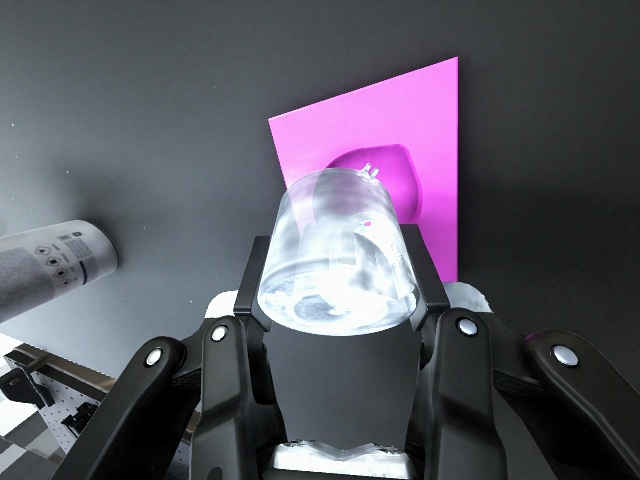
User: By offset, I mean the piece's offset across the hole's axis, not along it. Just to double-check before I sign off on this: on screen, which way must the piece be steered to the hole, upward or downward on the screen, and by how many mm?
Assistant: Upward, 4 mm

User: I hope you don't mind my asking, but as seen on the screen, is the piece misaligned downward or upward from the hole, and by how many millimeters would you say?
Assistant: Downward, 4 mm

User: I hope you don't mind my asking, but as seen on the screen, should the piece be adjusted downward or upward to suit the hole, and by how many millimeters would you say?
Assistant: Upward, 4 mm

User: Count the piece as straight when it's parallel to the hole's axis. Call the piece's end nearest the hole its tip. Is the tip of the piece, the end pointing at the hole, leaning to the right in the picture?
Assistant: No

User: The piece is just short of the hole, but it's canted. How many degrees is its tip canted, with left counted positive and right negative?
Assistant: +10°

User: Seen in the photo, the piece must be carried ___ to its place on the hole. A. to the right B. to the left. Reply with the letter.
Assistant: A

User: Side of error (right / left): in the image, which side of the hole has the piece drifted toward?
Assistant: Left

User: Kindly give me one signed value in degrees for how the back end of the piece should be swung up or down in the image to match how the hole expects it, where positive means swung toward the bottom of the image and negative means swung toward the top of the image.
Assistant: -26°

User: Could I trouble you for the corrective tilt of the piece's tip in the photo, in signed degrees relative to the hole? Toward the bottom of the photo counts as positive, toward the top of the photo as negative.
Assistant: +26°
